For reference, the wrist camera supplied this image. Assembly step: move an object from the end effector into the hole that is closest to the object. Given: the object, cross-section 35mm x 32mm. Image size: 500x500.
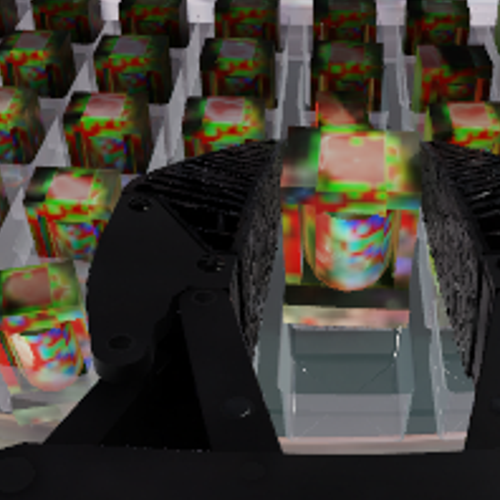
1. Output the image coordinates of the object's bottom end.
(347, 282)
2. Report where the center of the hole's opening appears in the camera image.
(346, 341)
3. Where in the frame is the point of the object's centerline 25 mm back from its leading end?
(349, 229)
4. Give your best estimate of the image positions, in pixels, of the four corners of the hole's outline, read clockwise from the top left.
(283, 292), (407, 294), (417, 393), (277, 392)
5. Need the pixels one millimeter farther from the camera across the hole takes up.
2.5
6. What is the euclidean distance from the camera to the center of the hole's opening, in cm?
24.9 cm
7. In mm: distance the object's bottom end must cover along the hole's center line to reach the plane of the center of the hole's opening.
30.3 mm
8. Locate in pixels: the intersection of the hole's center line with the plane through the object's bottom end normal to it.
(349, 277)
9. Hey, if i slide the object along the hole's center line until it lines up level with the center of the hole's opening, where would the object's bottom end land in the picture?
(344, 347)
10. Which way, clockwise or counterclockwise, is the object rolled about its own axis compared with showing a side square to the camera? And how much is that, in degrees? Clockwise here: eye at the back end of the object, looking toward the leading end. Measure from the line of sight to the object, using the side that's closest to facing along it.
0°
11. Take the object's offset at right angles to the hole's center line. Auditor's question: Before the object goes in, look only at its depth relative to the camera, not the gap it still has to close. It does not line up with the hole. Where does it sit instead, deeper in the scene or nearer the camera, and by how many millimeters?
Nearer the camera, 2.2 mm
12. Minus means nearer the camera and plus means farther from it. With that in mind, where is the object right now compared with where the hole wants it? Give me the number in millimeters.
-2.2 mm
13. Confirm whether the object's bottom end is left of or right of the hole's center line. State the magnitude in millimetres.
0.5 mm left
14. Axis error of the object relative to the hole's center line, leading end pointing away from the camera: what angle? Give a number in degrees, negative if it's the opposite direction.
+8
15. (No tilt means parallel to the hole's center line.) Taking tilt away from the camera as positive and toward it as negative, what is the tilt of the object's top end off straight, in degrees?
-8°
